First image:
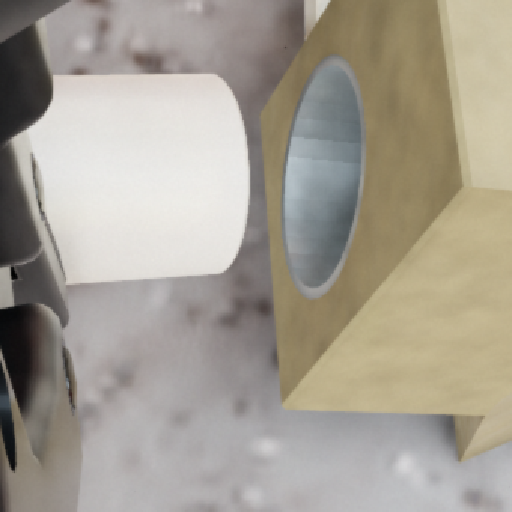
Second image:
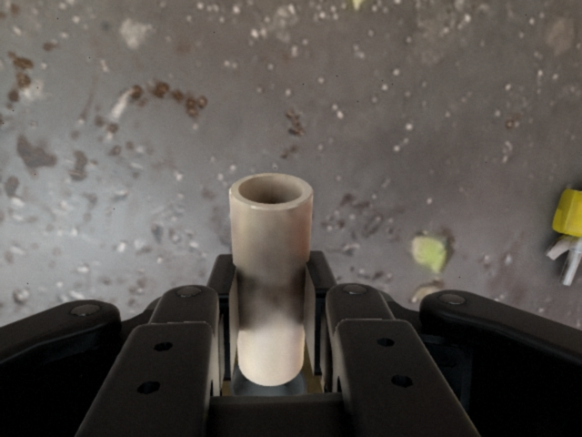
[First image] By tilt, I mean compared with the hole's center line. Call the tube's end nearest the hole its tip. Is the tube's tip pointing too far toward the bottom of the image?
No
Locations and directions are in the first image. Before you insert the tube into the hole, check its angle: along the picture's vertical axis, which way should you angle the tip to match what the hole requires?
Down
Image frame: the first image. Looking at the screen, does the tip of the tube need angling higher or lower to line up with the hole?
Lower
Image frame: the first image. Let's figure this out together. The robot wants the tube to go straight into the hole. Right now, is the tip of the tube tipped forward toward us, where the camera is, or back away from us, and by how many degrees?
Back away from us, 3 degrees.
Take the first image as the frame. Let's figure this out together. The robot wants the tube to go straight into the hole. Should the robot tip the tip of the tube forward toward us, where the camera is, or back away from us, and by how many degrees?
Forward toward us, 3 degrees.
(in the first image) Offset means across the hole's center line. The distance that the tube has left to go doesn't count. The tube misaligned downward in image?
Yes
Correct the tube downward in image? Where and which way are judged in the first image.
No
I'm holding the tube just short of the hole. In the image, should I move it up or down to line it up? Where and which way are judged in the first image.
up
